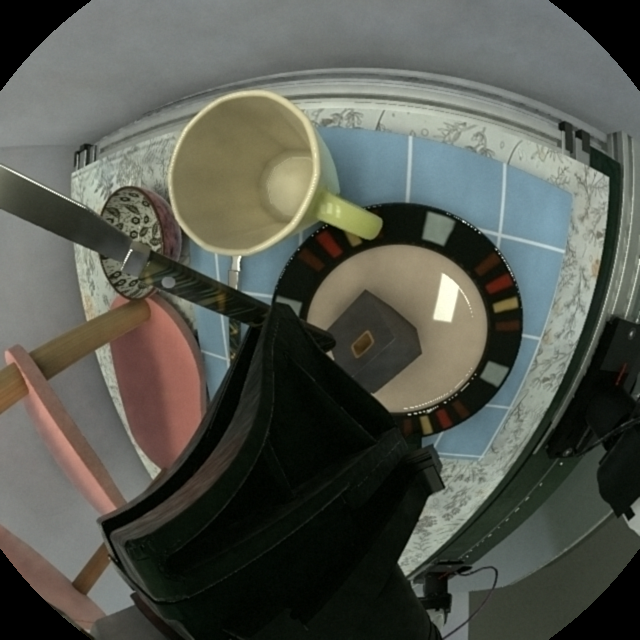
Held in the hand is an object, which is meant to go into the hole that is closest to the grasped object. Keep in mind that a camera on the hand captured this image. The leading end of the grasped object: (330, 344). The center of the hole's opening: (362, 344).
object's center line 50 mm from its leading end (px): (270, 319)
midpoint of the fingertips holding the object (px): (257, 311)
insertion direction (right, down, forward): [0.75, 0.36, 0.55]
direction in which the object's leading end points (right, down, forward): [0.62, 0.31, 0.72]
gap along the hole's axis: 22.3 mm
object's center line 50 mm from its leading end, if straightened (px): (261, 315)
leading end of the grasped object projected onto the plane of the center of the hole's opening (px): (354, 354)

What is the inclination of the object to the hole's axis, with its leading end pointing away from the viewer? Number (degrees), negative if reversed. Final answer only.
12

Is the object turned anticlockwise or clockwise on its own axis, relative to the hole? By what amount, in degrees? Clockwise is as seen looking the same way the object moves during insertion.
0 degrees

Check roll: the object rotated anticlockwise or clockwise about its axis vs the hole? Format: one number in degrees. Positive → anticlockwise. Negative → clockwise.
0

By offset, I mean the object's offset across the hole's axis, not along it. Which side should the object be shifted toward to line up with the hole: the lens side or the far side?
the lens side

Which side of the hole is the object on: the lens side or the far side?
the far side

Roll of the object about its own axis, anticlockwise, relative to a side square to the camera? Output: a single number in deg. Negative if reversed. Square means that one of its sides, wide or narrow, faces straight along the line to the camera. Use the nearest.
-34
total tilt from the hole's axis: 12 degrees
